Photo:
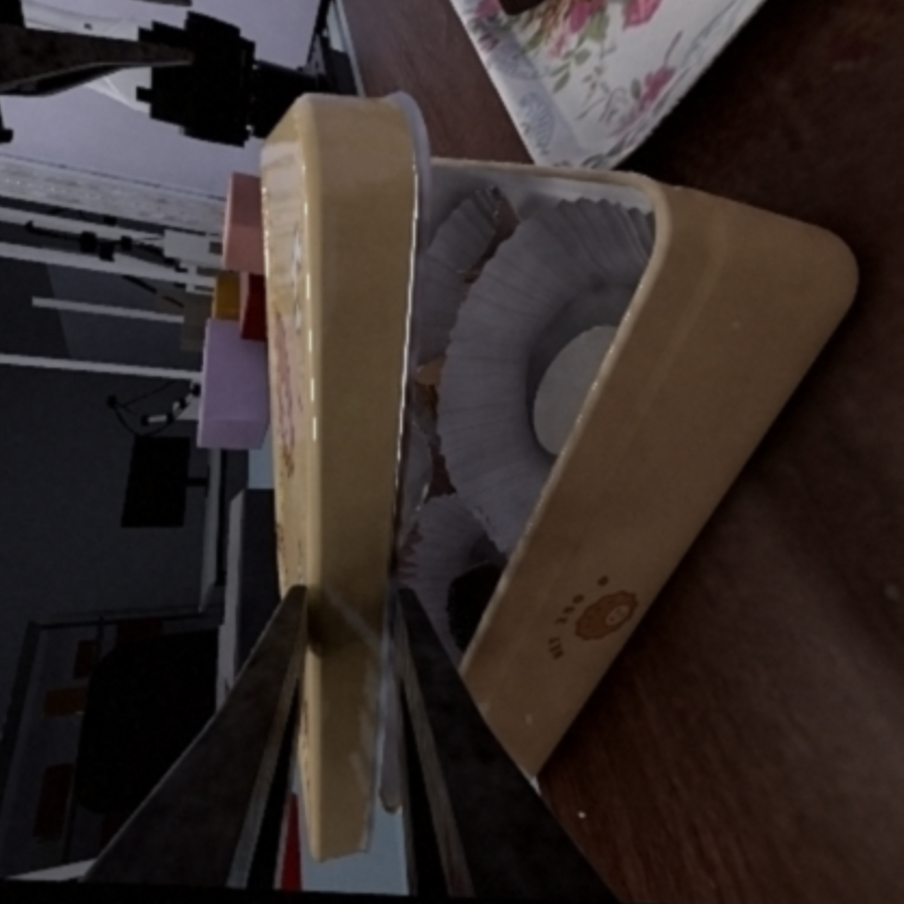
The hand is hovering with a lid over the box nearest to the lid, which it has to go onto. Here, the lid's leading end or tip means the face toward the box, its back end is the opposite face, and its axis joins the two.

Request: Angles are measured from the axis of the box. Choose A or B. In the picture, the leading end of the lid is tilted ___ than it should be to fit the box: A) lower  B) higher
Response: B
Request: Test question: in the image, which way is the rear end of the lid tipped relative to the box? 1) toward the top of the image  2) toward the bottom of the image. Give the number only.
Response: 2
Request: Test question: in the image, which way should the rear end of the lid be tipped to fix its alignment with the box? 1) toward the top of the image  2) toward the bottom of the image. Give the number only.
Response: 1
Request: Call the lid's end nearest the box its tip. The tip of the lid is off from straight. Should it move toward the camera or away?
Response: away
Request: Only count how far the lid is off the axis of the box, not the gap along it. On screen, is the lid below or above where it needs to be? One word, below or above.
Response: below
